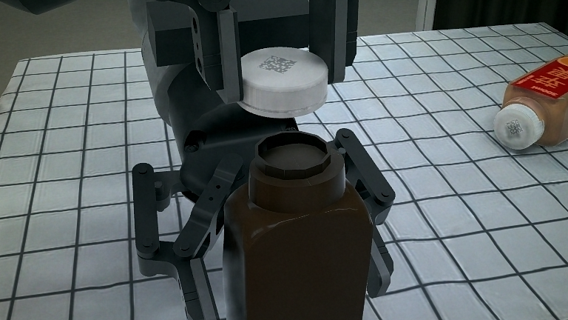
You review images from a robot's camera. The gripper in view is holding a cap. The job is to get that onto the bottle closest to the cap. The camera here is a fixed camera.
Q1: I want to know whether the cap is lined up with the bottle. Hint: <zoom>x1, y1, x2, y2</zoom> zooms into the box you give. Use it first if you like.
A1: <zoom>200, 60, 360, 220</zoom>
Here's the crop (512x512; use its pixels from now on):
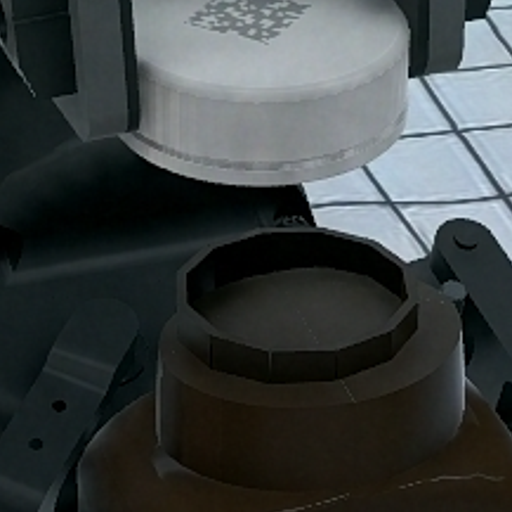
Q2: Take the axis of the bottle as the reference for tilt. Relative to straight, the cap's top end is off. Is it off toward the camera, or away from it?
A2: toward
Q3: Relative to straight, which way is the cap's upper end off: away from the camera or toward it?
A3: Its upper end is off toward the camera.
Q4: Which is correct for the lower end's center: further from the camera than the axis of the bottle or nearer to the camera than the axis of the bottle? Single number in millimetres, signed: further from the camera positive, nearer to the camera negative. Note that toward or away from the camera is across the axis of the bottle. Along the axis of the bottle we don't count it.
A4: 5.7
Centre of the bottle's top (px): (295, 285)
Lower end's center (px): (259, 109)
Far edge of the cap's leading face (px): (260, 39)
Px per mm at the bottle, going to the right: 7.4
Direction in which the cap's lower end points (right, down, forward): [-0.01, 0.81, 0.58]
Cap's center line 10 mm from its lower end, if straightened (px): (258, 37)
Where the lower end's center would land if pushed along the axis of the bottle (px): (260, 264)
